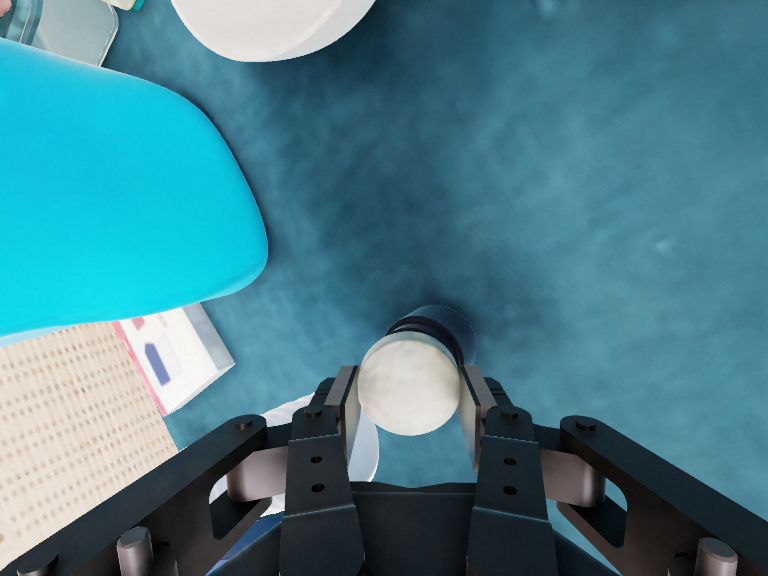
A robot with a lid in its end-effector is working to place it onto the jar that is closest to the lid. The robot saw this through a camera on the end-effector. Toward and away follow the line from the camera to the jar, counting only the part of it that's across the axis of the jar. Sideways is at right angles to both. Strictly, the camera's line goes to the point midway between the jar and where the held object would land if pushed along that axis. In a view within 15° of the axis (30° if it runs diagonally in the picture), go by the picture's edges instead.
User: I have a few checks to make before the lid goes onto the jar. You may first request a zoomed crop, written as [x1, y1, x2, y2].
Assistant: [340, 290, 530, 480]
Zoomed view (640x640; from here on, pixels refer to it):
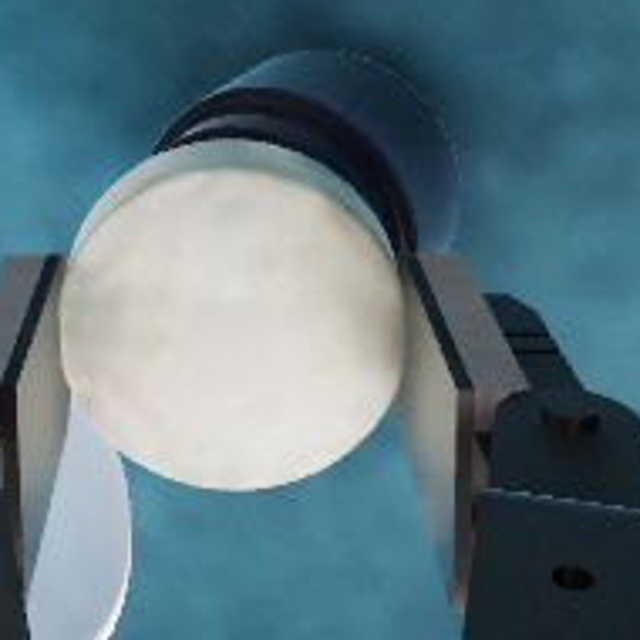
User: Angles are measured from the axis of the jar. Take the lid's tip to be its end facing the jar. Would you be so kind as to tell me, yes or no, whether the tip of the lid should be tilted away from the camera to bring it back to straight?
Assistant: No
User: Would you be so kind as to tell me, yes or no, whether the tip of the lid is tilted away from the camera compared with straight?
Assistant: Yes
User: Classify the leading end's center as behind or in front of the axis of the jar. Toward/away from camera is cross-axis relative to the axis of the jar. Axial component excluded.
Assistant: in front
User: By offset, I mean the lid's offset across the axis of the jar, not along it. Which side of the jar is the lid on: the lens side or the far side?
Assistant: the lens side
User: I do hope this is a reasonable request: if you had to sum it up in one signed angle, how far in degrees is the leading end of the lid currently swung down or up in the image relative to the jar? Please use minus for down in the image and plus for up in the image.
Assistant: +19°
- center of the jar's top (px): [239, 261]
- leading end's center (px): [231, 295]
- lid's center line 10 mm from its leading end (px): [232, 334]
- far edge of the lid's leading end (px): [130, 410]
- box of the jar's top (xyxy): [123, 133, 367, 386]
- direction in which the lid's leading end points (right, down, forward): [0.05, -0.23, 0.97]
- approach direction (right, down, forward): [0.46, -0.20, 0.86]
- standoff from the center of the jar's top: 10 mm
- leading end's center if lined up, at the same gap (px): [207, 291]
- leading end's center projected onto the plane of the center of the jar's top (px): [262, 264]
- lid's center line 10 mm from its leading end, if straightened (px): [195, 329]
